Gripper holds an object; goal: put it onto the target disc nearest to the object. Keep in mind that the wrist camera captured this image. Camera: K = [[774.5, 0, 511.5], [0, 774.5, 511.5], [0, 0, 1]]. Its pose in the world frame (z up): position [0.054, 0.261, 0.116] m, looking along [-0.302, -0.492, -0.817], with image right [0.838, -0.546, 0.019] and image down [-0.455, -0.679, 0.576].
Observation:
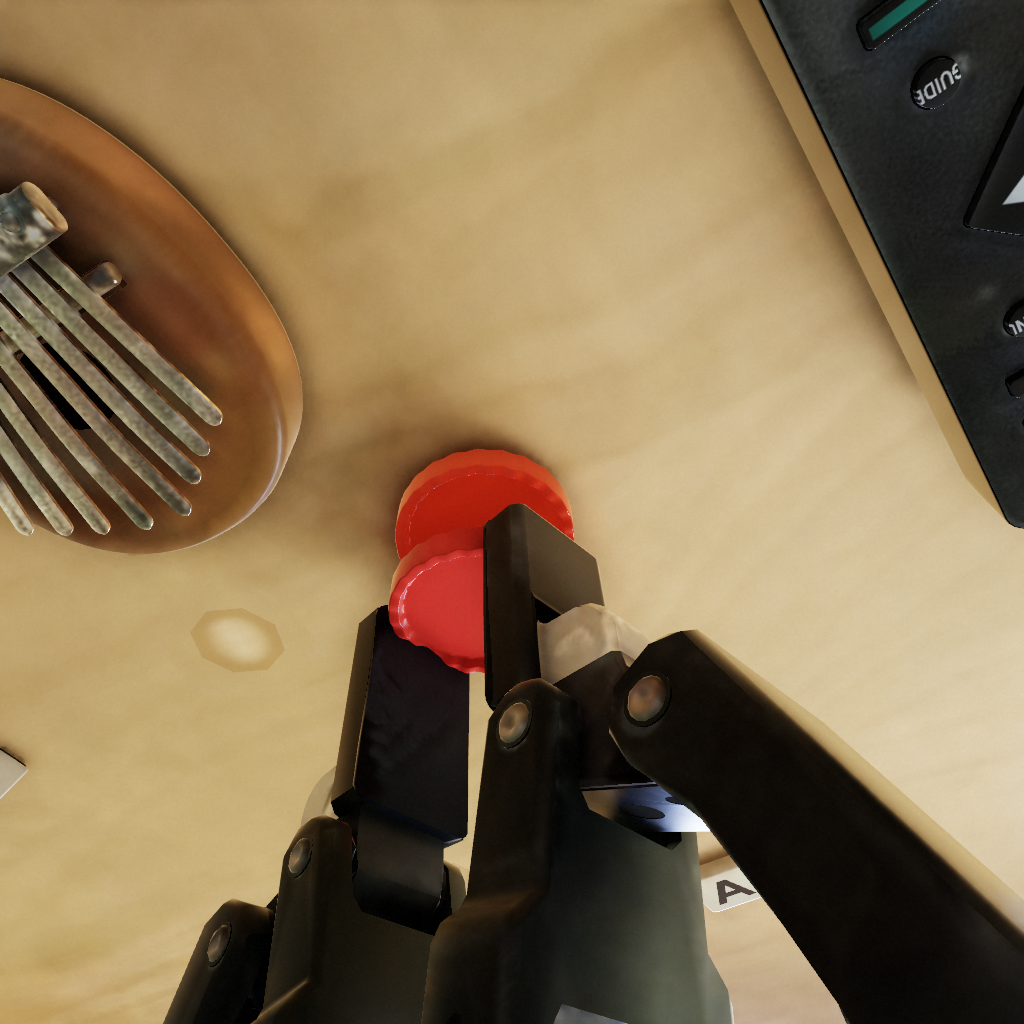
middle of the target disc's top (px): (484, 542)
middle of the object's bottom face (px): (481, 591)
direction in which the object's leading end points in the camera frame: [-0.01, -0.65, 0.76]
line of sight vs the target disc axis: 37 degrees
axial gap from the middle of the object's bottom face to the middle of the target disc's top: 4.1 mm
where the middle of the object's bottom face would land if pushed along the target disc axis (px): (481, 576)
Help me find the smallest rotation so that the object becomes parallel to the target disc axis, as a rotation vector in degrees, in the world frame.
[-4, 3, 0]
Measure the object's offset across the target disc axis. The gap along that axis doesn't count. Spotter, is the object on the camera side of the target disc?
No
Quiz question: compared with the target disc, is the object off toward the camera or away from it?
Away from it
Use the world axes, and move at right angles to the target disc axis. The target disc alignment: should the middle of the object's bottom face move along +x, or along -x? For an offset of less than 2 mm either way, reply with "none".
+x
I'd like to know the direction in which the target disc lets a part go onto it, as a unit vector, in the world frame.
[0.00, 0.00, -1.00]
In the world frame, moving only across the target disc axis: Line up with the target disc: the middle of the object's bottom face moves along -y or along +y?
+y
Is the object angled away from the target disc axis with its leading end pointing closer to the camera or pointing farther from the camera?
closer
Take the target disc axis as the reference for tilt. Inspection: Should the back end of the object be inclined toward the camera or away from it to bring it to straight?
The back end should be inclined 5° toward the camera.
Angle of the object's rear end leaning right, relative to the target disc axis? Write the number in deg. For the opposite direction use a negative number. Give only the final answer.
0
